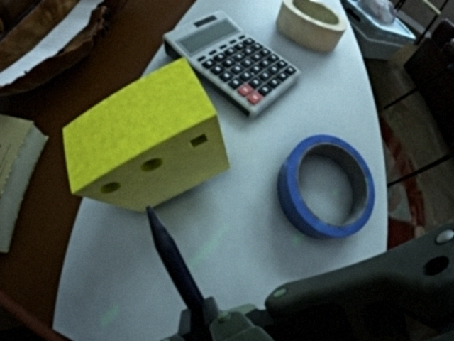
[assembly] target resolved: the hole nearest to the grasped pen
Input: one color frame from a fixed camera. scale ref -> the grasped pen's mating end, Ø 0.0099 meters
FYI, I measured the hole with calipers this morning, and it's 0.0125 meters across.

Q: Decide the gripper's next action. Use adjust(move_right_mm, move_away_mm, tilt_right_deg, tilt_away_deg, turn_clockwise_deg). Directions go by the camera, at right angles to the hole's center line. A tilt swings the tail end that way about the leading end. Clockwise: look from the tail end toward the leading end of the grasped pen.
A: adjust(8.9, 0.8, -1, -14, 0)

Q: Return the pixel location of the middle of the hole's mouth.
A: (151, 165)

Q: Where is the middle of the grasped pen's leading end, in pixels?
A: (147, 206)

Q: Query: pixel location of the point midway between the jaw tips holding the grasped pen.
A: (205, 320)

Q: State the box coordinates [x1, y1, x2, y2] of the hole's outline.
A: [140, 158, 163, 171]

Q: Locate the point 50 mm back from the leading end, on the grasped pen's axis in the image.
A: (193, 298)

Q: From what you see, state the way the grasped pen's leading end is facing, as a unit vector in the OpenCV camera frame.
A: [-0.40, -0.91, 0.05]

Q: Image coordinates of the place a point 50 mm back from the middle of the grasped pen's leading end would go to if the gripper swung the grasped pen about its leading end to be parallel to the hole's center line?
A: (193, 306)

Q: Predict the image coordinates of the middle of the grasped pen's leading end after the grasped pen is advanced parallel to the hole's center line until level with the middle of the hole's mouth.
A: (135, 170)

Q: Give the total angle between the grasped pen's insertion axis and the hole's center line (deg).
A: 14 degrees
